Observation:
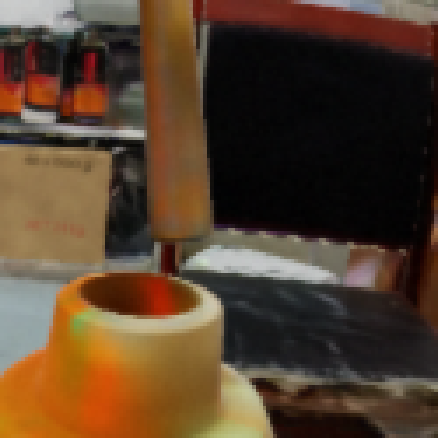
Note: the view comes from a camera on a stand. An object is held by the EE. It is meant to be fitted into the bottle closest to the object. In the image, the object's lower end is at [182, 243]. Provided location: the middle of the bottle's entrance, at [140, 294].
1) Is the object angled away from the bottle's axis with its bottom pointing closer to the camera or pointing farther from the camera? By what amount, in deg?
11° closer
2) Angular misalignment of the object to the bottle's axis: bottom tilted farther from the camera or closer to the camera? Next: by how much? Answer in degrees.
11° closer
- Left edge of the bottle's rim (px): [80, 287]
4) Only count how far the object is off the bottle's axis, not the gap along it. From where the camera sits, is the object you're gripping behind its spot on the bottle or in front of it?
In front
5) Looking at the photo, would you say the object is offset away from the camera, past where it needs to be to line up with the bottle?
No
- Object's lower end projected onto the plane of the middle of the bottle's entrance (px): [173, 321]
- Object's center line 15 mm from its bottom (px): [167, 105]
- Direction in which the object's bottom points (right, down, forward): [0.12, 0.97, 0.19]
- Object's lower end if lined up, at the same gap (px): [146, 222]
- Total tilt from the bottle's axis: 16°
